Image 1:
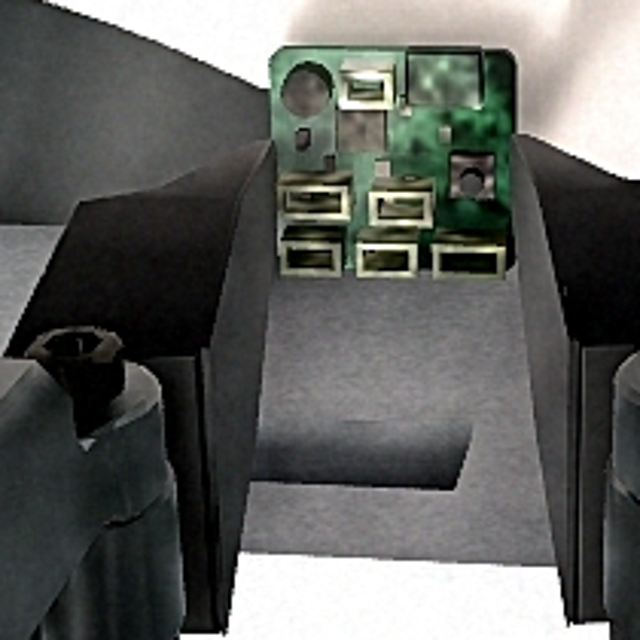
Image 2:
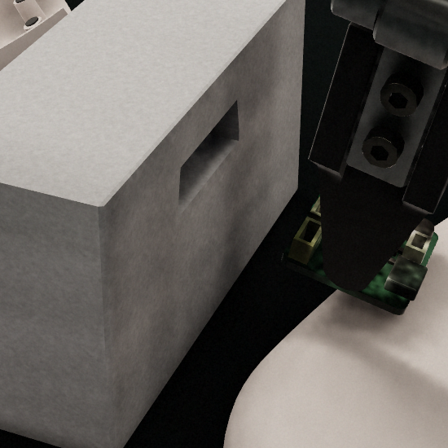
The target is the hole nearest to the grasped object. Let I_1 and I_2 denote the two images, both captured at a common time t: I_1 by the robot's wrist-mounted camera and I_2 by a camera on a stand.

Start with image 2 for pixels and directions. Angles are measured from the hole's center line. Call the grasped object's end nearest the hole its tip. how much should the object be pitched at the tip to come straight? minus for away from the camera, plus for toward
-8°
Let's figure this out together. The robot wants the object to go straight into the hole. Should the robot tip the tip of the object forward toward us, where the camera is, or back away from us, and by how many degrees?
Back away from us, 8 degrees.
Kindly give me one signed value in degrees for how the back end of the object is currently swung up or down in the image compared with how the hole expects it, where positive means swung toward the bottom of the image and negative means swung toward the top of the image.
+10°
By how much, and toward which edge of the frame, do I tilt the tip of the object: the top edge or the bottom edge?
10° toward the bottom edge
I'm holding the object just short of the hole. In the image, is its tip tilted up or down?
Up
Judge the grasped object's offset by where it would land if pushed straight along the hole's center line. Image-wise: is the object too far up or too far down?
Too far down
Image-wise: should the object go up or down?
Up
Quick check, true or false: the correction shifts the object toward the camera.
False
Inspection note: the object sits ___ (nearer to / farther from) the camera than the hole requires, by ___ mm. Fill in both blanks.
Nearer to, 3.8 mm
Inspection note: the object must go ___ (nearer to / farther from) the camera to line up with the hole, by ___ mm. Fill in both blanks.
Farther from, 3.8 mm
